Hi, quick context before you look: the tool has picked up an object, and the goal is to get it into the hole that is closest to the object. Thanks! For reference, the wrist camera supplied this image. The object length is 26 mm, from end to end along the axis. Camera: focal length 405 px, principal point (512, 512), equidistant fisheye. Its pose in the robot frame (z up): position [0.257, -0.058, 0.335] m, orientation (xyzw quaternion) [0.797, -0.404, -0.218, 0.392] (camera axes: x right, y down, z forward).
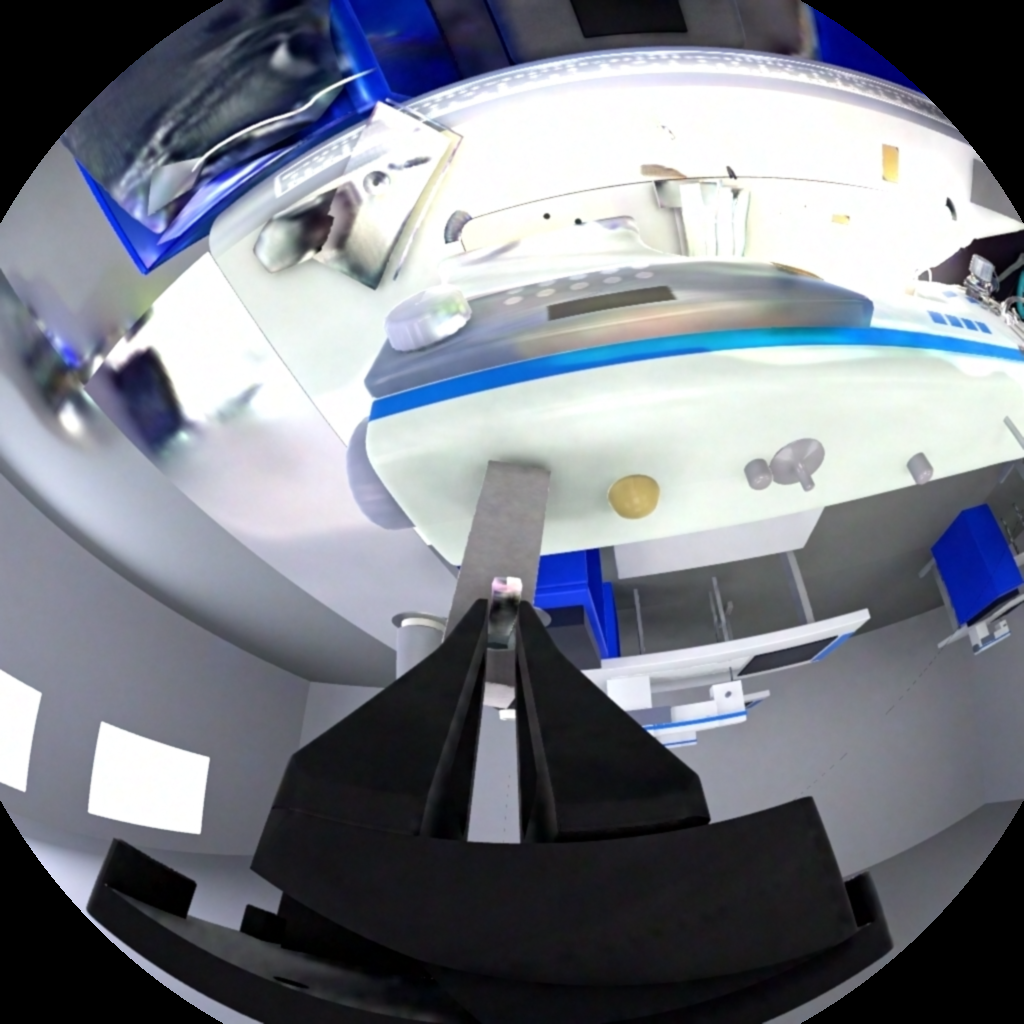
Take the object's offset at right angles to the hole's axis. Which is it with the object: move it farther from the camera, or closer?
Move it closer to the camera, 2.4 mm.

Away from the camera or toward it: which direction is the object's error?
Away from the camera.
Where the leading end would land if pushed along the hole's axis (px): (498, 631)

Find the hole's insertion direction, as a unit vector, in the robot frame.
[-0.88, -0.48, 0.00]

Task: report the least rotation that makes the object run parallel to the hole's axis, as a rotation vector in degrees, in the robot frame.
[3, -5, -1]
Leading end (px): (499, 628)
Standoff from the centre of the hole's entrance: 1.9 mm

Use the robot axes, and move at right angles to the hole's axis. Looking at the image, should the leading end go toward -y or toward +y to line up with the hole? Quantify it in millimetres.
+y, 0.2 mm
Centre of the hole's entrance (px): (497, 638)

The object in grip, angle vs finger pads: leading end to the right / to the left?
Left

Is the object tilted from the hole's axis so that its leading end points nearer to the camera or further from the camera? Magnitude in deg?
Nearer, 5 degrees

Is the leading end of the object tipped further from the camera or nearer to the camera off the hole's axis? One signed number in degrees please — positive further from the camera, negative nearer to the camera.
-5
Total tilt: 6 degrees
